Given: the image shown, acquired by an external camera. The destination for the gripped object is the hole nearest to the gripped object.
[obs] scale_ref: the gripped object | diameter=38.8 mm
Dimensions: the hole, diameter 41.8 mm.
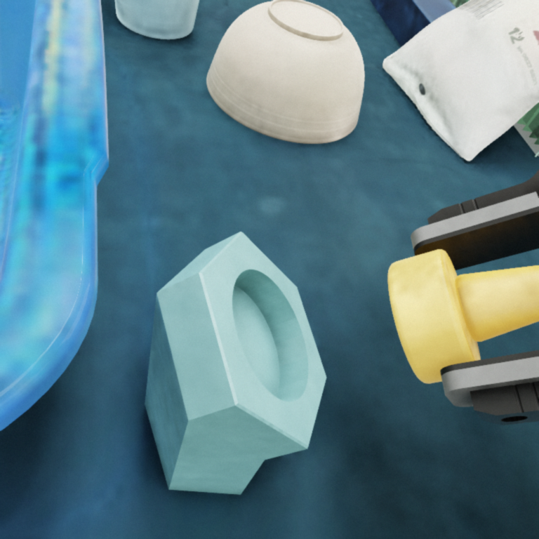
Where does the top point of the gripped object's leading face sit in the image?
[390, 263]

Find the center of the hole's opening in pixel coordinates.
[273, 332]

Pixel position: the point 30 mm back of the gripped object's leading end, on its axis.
[509, 298]

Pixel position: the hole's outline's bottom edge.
[297, 399]

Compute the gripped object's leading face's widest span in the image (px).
124 px

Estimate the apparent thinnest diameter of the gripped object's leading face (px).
24 px

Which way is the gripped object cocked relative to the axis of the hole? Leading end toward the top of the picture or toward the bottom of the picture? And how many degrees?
up, 6°

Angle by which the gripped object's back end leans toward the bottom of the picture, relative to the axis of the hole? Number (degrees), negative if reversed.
6

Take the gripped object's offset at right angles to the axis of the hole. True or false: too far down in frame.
True

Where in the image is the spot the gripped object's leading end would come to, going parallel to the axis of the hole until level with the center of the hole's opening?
[313, 355]

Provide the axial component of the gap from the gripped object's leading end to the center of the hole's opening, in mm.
34.1 mm

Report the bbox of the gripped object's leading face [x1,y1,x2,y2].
[385, 264, 426, 383]

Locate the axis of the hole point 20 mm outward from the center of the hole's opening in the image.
[331, 310]

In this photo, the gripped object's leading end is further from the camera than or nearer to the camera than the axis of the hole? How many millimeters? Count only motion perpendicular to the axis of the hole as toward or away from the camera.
further, 23.1 mm

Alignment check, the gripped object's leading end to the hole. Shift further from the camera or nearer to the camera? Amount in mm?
nearer, 23.1 mm

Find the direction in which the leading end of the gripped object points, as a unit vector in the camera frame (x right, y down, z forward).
[-0.87, 0.27, 0.42]

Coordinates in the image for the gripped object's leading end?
[407, 322]

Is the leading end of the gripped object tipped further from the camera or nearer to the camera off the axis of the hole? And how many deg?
0°

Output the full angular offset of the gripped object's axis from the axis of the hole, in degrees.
6°
